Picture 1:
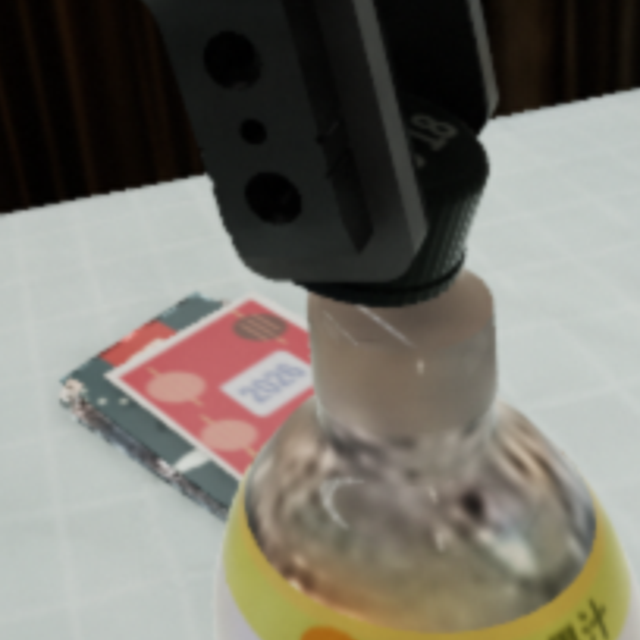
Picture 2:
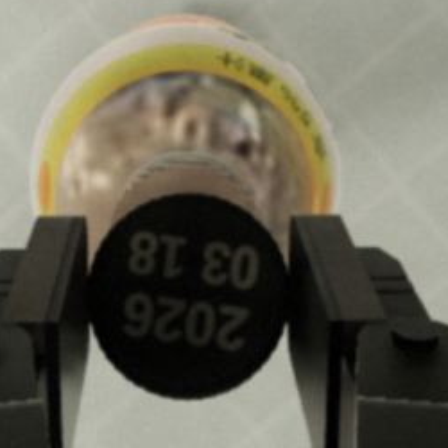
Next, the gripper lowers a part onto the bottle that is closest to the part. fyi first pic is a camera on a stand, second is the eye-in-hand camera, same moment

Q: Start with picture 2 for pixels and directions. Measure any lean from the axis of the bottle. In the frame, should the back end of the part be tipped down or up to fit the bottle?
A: down
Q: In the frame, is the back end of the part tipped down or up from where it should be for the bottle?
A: up
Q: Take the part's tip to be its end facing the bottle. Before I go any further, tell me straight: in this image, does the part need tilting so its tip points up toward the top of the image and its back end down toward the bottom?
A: Yes
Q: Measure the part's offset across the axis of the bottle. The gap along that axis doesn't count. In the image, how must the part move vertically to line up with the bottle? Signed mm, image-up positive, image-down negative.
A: +6.3 mm
